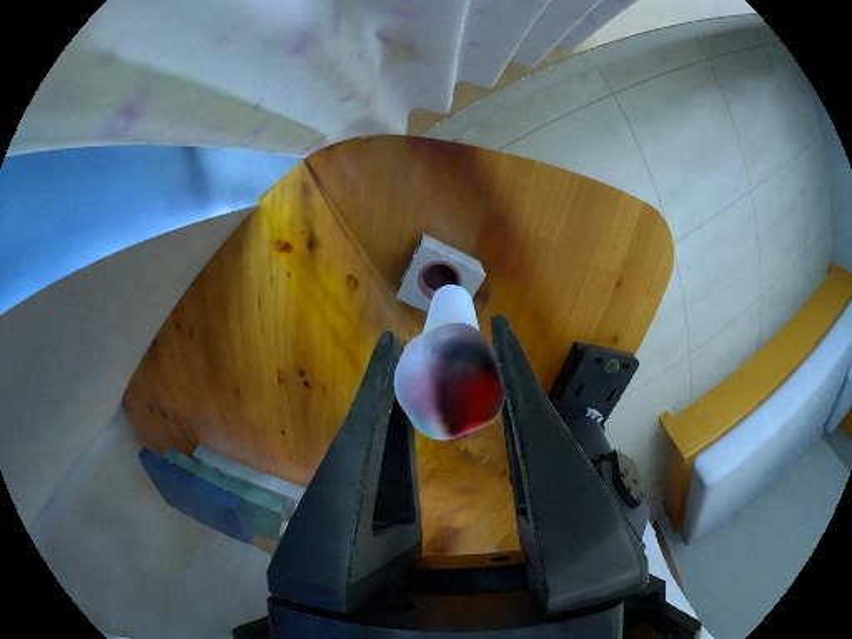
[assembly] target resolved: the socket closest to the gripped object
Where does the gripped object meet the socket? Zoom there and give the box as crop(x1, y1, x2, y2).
crop(330, 230, 540, 440)
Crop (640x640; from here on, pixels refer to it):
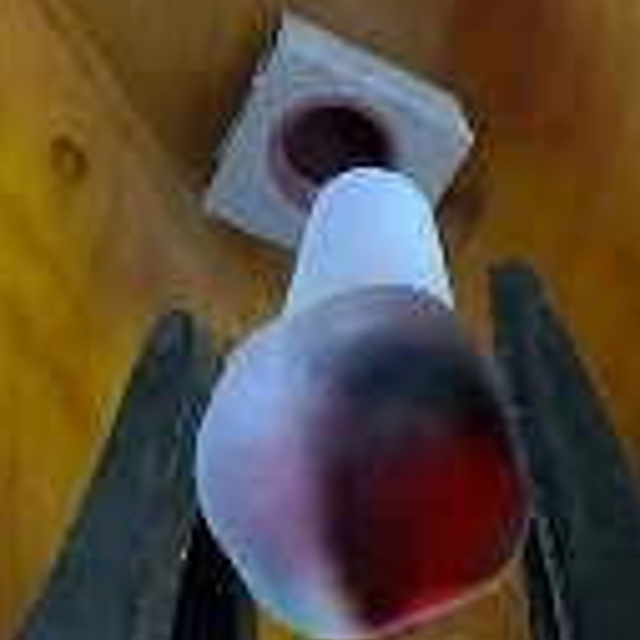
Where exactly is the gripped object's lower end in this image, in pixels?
(372, 227)
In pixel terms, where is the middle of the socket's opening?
(333, 158)
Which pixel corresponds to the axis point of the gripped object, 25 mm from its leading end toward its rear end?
(372, 262)
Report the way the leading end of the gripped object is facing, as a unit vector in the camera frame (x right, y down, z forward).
[0.08, -0.29, 0.96]
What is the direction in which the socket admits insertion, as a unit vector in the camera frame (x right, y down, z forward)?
[0.04, -0.44, 0.90]
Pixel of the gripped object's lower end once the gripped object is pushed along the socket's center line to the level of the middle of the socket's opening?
(366, 168)
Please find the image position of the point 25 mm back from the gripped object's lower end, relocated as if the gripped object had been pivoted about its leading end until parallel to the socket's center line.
(377, 285)
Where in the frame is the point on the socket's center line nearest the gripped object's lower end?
(334, 215)
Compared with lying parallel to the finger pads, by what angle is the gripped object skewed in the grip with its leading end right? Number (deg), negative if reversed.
-2
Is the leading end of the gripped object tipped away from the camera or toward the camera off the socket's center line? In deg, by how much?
10 degrees away
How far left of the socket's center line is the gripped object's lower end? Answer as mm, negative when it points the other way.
-7
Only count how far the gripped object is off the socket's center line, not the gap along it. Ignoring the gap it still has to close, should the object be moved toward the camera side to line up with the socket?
Yes
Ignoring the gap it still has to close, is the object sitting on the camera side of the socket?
No
